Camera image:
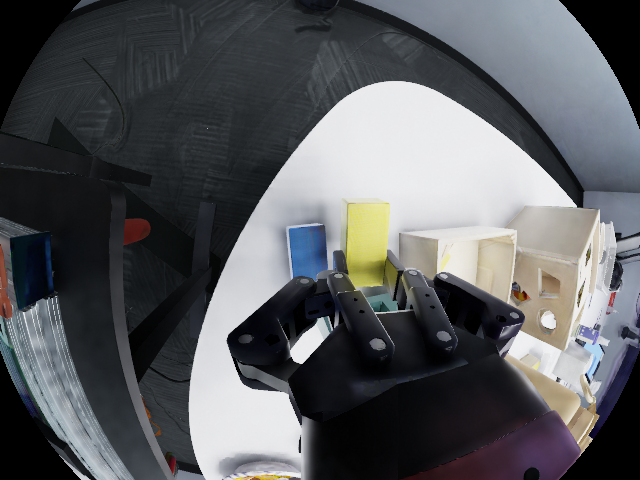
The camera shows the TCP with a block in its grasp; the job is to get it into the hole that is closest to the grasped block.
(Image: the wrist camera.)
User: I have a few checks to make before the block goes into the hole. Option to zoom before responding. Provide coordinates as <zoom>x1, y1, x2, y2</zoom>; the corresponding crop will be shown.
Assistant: <zoom>240, 150, 460, 370</zoom>
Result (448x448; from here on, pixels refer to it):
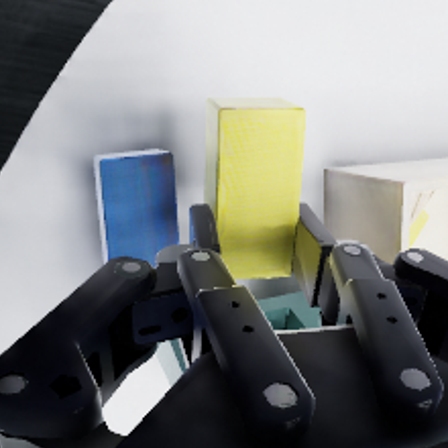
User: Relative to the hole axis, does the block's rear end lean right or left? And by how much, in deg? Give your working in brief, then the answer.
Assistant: Leading end at (245, 262)
50 mm back along its center line: (251, 129)
If it were straight, that would be at (251, 131)
The difference has a component of 0.5 px left
At about 2.96 px/mm, that's 0.5 / 2.96 = 0.2 mm
Its rear end leans asin(0.2 / 50) = 0° that way
Final answer: 0°
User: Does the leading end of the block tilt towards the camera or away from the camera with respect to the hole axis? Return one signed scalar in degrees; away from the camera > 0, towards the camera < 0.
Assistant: -4
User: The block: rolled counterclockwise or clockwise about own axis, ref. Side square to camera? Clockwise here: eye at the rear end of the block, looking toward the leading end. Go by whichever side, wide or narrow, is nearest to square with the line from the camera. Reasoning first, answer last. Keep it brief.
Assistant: Across its leading end, its midline runs from (207, 263) to (281, 260)
Square to the camera, that would run from (207, 259) to (283, 264)
So it's rolled about 14° counterclockwise
Final answer: Counterclockwise
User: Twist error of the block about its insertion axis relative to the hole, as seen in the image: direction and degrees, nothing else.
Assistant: clockwise 10°
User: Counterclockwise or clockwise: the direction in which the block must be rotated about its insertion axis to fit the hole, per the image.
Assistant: counterclockwise
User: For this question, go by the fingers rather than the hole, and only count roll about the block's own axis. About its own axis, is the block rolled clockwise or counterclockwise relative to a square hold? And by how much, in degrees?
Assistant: Counterclockwise, 2°
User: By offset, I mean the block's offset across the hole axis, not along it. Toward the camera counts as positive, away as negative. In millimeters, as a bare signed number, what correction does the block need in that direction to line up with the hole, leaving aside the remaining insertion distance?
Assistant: 3.0
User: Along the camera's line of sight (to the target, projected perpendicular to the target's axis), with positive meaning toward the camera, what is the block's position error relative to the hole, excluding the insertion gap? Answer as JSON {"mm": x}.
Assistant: {"mm": -3.0}
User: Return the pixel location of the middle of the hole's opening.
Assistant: (271, 333)
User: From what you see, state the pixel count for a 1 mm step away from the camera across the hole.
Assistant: 1.5
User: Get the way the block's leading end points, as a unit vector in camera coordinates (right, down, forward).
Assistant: [0.01, 0.96, 0.30]
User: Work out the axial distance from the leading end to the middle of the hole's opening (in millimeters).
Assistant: 30.6 mm
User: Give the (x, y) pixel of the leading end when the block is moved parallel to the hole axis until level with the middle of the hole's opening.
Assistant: (240, 326)
